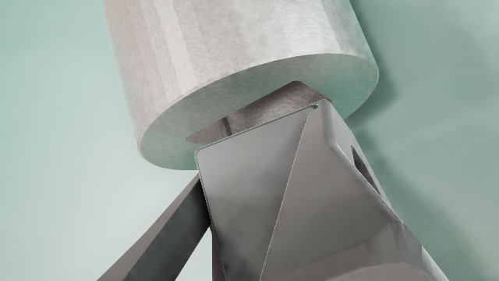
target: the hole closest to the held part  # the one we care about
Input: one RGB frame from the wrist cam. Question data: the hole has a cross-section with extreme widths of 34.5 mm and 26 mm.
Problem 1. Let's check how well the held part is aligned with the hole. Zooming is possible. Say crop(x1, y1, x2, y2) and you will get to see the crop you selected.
crop(100, 0, 380, 280)
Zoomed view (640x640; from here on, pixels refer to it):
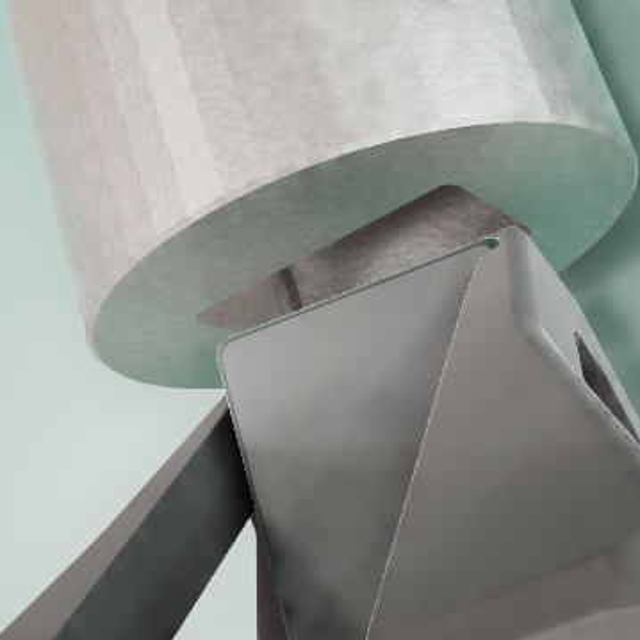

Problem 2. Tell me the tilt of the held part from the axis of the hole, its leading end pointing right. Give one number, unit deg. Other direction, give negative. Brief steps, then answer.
Leading end at [383, 312]
10 mm back along its center line: [407, 393]
If it were straight, that would be at [410, 392]
The difference has a component of 3.0 px left
At about 9.03 px/mm, that's 3.0 / 9.03 = 0.3 mm
Its back end leans asin(0.3 / 10) = 2° that way, so its leading end points right
So: +2

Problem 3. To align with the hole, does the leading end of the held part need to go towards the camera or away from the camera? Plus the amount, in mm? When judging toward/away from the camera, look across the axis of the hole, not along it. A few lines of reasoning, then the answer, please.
Leading end at [383, 312], hole at [368, 275]
Gap along the axis ≈ 5.7 mm
Pushed straight in, it lands at [367, 267]
Its miss has a component of 7.9 px towards the camera
Scale that way ≈ 3.07 px/mm
Offset = 7.9 / 3.07 = 2.6 mm
So: 2.6 mm away

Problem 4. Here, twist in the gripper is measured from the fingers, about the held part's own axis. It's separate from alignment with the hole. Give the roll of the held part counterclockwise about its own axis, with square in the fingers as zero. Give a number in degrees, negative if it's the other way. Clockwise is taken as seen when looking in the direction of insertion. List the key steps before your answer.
Across its leading end, its midline runs from [252, 362] to [521, 259]
Square in the fingers, that would run from [264, 366] to [513, 252]
So it's rolled about 10° clockwise
So: -10

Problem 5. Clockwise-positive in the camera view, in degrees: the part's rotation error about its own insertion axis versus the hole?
10°
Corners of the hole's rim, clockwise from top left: [188, 318], [450, 180], [538, 234], [303, 350]
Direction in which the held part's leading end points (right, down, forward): [-0.27, -0.91, 0.32]
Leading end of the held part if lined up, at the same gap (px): [383, 319]
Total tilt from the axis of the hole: 2°
